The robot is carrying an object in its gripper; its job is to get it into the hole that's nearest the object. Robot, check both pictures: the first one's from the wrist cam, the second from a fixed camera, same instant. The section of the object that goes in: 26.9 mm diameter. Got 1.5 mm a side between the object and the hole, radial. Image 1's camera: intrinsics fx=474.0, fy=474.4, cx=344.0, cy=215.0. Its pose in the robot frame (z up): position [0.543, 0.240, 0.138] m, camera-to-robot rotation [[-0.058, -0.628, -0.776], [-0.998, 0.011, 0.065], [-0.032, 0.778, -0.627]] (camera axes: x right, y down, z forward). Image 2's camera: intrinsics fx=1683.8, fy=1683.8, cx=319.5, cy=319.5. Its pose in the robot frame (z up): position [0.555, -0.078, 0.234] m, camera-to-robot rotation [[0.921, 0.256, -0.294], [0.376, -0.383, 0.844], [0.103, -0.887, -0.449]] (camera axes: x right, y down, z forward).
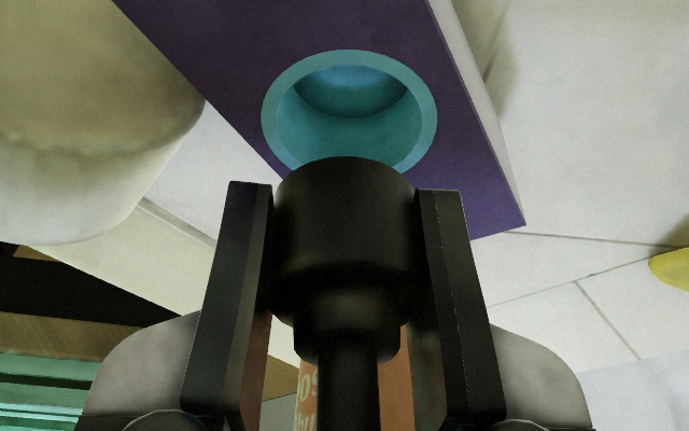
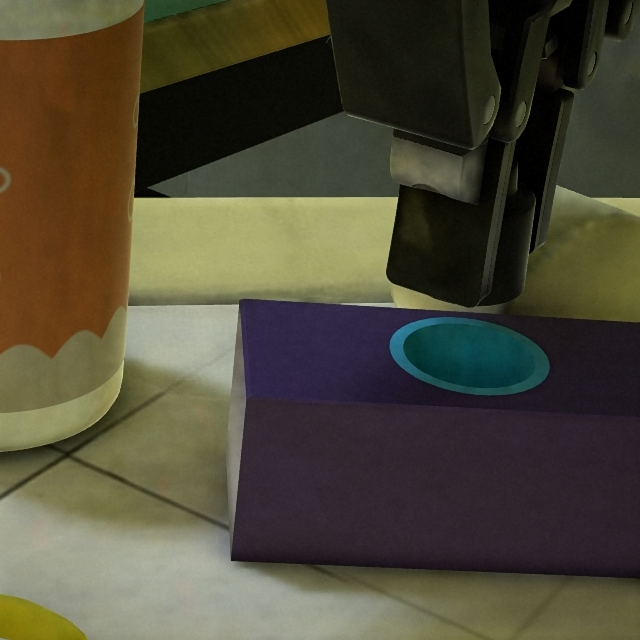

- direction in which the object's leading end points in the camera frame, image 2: [-0.10, 0.88, 0.47]
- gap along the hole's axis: 17.3 mm
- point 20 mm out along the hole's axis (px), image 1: (345, 201)
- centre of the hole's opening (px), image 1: (348, 127)
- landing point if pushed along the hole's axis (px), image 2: (452, 348)
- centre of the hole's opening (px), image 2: (469, 354)
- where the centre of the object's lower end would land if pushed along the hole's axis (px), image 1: (347, 143)
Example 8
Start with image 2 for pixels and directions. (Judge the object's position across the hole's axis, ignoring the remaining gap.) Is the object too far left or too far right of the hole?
left
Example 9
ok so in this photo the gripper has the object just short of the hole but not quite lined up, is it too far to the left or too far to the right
too far to the left
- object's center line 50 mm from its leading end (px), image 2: (498, 60)
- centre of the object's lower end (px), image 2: (463, 279)
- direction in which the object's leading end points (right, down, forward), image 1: [0.01, -0.77, 0.63]
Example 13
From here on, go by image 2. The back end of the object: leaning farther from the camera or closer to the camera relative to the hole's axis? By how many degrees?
closer, 1 degree
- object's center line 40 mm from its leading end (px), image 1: (341, 429)
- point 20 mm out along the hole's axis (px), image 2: (482, 273)
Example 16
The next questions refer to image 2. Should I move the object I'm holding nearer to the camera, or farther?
I should move it nearer.
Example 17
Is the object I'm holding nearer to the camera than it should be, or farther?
It's farther than it should be.
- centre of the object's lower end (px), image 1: (345, 205)
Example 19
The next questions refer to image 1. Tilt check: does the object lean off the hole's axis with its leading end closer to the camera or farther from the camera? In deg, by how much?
farther, 1 degree
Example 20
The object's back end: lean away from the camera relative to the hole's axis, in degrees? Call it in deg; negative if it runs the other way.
-1
